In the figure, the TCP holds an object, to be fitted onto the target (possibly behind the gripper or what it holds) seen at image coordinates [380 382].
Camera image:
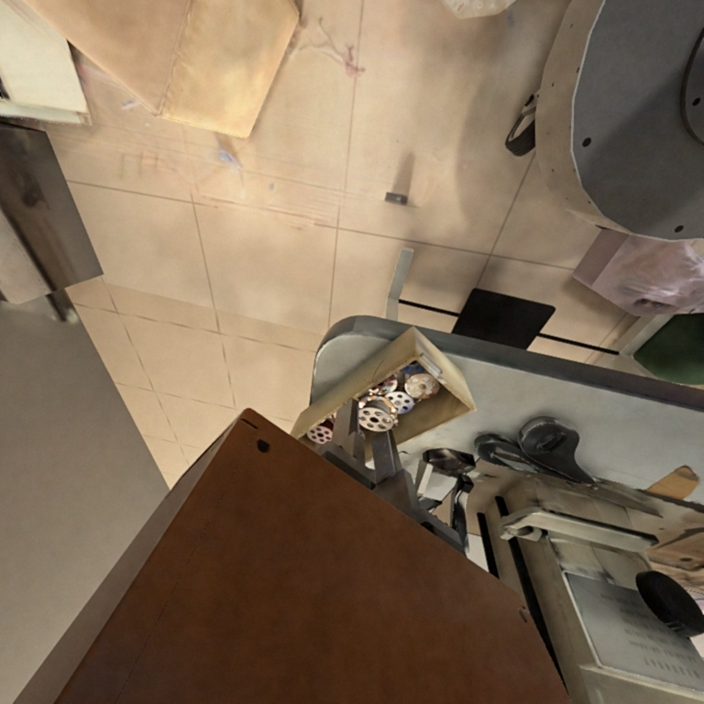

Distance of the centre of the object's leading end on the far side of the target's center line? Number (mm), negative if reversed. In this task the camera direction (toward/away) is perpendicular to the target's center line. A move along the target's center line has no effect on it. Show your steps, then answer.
Leading end at (377, 406), target at (380, 382)
Gap along the axis ≈ 27.8 mm
Pushed straight on, it lands at (380, 380)
Its miss has a component of 1.9 px to the near side
Scale that way ≈ 0.95 px/mm
Offset = 1.9 / 0.95 = 2.0 mm
=> -2.0

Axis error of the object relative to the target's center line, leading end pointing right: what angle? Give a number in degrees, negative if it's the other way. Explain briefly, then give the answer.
Leading end at (377, 406)
10 mm back along its center line: (374, 418)
If it were straight, that would be at (376, 418)
The difference has a component of 1.7 px left
At about 1.5 px/mm, that's 1.7 / 1.5 = 1.1 mm
Its tail end leans asin(1.1 / 10) = 6° that way, so its leading end points right
=> 6
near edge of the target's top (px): (381, 369)
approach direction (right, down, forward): [0.16, -0.57, 0.80]
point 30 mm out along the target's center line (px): (377, 411)
